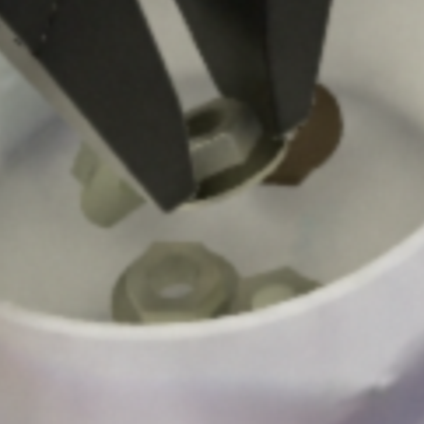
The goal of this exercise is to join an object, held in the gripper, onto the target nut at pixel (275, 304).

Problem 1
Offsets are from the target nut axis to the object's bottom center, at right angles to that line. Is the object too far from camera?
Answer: Yes

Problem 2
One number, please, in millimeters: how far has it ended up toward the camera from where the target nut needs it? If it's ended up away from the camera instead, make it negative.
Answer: -4.1 mm

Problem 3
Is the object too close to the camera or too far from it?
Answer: Too far

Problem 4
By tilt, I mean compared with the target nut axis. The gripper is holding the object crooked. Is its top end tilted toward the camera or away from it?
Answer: away

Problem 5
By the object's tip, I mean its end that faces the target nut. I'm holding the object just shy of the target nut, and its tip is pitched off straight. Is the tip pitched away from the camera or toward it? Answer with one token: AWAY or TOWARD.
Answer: TOWARD

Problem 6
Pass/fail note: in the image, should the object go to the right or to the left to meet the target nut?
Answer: To the right

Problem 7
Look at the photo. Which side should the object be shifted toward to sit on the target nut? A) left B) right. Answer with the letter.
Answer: B

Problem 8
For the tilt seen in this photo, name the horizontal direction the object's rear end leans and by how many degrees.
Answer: Left, 16°

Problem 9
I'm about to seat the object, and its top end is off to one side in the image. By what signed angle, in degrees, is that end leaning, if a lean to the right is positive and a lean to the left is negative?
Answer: -16°
